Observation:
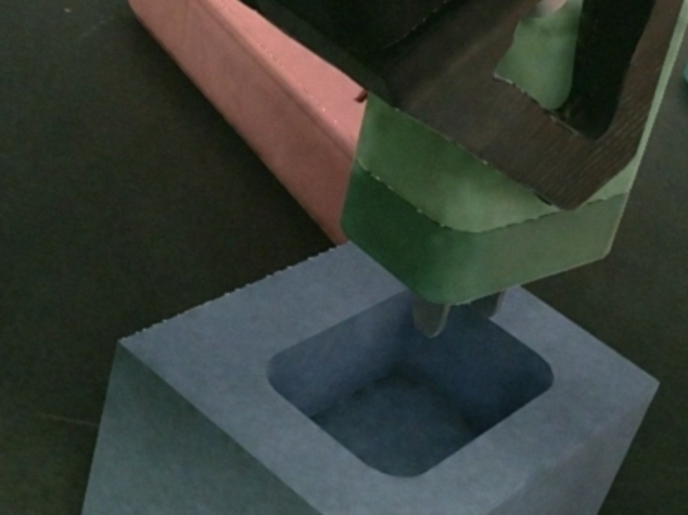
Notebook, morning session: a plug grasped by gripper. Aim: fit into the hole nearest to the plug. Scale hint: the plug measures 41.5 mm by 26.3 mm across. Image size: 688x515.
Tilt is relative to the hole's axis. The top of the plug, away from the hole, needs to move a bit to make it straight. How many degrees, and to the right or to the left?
3.5° to the right

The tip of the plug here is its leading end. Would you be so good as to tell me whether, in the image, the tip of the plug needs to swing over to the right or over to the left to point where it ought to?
It needs to swing 3.5° over to the left.

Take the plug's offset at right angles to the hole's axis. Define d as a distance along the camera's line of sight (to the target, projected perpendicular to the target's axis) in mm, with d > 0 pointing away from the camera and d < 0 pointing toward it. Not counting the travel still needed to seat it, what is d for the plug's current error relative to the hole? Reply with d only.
7.9

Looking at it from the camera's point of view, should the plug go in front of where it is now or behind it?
front

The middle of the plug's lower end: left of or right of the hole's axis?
right

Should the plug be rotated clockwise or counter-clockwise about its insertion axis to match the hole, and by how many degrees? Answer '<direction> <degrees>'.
counter-clockwise 9.9

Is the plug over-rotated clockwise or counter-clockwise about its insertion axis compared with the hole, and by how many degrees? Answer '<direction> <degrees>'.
clockwise 9.9

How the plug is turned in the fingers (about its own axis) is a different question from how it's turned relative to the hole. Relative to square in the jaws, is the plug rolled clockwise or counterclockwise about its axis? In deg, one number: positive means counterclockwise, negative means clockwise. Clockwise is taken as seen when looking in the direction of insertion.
-1.9

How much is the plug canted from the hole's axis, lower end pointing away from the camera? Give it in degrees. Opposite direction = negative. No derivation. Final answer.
-1.3

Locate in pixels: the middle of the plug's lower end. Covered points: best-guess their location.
(453, 322)

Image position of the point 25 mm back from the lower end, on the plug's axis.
(491, 189)

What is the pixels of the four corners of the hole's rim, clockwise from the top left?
(247, 368), (430, 277), (569, 375), (398, 491)

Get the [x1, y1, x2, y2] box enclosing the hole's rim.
[247, 277, 569, 491]

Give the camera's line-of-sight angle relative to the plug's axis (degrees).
57.0

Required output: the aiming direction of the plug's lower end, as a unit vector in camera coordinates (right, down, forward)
[-0.22, 0.85, 0.47]

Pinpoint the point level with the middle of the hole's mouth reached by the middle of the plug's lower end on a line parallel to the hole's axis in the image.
(442, 350)

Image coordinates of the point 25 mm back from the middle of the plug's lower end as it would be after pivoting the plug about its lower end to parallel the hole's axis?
(500, 194)
